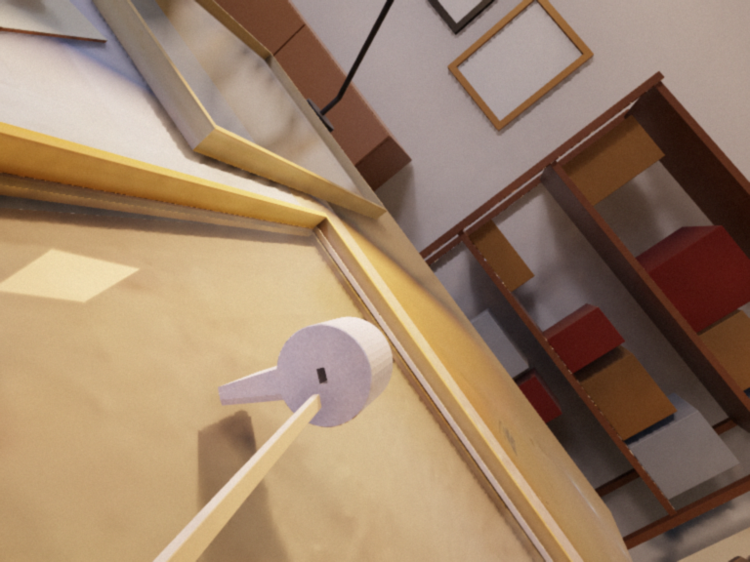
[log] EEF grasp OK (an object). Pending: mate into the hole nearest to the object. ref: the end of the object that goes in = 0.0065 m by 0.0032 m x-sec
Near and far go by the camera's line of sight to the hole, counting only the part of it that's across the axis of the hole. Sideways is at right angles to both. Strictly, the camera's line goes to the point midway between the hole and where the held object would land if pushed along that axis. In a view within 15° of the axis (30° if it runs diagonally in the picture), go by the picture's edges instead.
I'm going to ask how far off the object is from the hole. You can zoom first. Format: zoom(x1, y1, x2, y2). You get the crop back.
zoom(280, 340, 380, 440)
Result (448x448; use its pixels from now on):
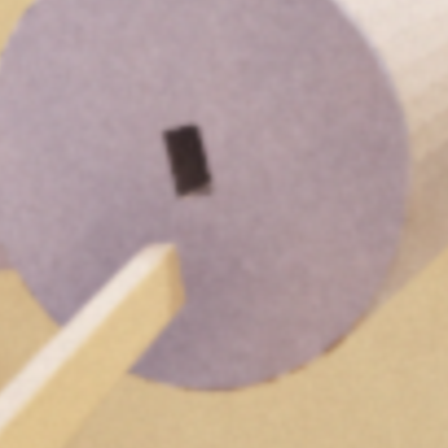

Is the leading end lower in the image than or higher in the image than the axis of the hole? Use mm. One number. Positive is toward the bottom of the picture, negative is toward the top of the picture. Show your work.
Leading end at [164, 275], hole at [188, 162]
Gap along the axis ≈ 14.8 mm
Pushed straight in, it lands at [225, 236]
Its miss has a component of 82.8 px toward the bottom of the picture
Scale that way ≈ 9.94 px/mm
Offset = 82.8 / 9.94 = 8.3 mm
Final answer: 8.3

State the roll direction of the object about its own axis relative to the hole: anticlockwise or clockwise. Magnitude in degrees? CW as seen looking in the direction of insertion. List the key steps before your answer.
Across its leading end, its midline runs from [158, 244] to [170, 306]
Matched to the hole, that would run from [156, 245] to [172, 305]
So it's rolled about 3° clockwise
Final answer: 3° clockwise

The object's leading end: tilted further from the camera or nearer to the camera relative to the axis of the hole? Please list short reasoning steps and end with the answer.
Leading end at [164, 275]
30 mm back along its center line: [64, 392]
If it were straight, that would be at [8, 375]
The difference has a component of 39.4 px nearer to the camera
At about 11.08 px/mm, that's 39.4 / 11.08 = 3.6 mm
Its back end leans asin(3.6 / 30) = 7° that way, so its leading end points further from the camera
Final answer: Further

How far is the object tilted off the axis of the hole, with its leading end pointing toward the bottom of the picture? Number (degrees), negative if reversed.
-6

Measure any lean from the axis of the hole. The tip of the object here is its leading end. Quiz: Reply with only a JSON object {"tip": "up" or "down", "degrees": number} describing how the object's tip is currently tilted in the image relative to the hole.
{"tip": "up", "degrees": 6}
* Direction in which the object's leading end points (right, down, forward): [0.14, -0.05, 0.99]
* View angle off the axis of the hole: 27°
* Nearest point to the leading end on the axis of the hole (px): [124, 195]
